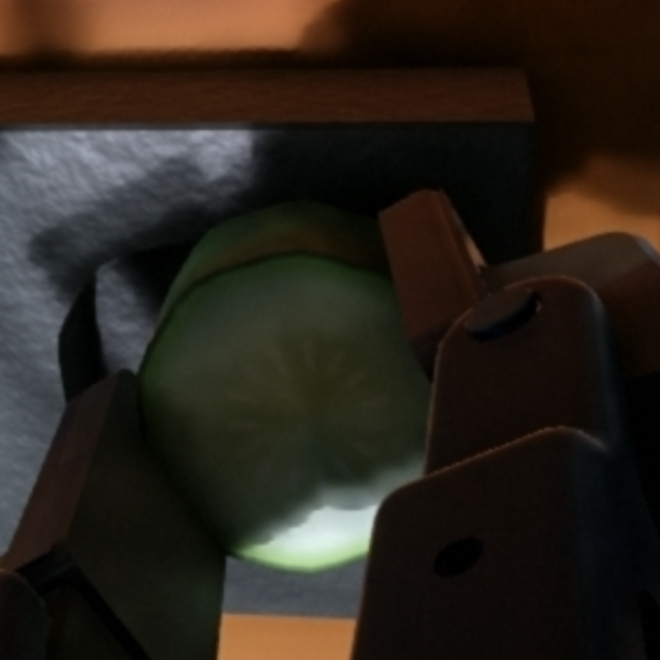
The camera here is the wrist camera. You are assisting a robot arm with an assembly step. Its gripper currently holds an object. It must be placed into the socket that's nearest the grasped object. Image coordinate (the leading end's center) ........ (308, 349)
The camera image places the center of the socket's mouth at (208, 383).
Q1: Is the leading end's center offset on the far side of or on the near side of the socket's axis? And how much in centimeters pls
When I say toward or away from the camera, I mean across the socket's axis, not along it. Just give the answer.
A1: 1.27 cm to the near side

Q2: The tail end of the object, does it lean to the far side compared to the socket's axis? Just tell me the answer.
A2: No

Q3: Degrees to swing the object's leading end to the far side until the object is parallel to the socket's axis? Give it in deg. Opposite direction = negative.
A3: -10

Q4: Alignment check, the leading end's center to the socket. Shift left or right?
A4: Left

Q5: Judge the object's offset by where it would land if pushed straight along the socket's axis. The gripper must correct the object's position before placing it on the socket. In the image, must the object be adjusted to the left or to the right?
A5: To the left

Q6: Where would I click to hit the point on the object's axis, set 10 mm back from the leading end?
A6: (307, 381)

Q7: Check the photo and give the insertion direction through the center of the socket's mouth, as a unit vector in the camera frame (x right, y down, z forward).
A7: [0.11, -0.49, 0.86]

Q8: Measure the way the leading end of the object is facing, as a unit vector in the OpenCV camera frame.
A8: [0.03, -0.35, 0.94]

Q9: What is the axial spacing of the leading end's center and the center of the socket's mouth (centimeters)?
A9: 0.67

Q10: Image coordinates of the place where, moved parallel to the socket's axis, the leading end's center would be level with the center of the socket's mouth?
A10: (313, 321)

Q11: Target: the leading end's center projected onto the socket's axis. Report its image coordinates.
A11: (199, 412)
